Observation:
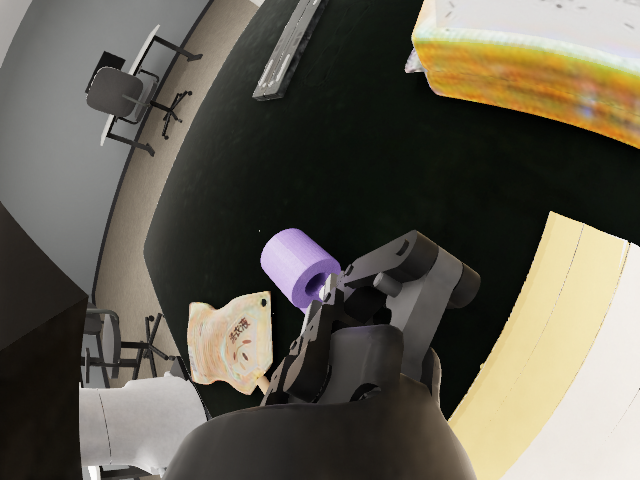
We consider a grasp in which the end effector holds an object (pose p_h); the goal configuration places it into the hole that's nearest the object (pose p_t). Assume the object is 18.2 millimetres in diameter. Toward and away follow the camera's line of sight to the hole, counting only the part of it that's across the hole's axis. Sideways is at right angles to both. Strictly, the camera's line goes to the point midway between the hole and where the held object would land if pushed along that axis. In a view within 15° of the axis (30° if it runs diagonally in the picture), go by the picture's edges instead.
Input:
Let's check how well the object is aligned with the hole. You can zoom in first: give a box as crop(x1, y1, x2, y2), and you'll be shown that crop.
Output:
crop(280, 230, 380, 330)
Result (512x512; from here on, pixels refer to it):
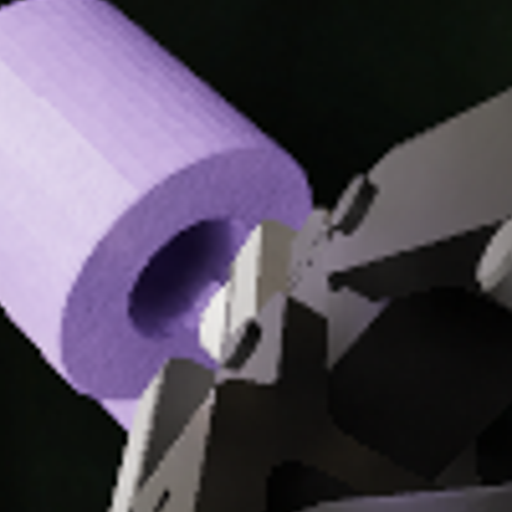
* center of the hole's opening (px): (190, 280)
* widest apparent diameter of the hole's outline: 151 px
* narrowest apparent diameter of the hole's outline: 85 px
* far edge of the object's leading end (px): (263, 318)
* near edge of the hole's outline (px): (158, 249)
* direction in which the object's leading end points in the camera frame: [-0.62, -0.56, 0.55]
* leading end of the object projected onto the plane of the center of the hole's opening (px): (188, 246)
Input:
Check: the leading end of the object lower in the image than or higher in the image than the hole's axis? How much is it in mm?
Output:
3 mm higher
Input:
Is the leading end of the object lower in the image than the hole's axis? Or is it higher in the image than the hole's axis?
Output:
higher
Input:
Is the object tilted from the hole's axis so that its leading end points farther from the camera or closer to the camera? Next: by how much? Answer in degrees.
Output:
6.4 degrees closer
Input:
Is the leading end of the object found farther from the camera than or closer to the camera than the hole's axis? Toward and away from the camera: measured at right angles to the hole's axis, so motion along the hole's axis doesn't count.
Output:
closer
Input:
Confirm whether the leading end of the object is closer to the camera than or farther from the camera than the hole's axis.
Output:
closer
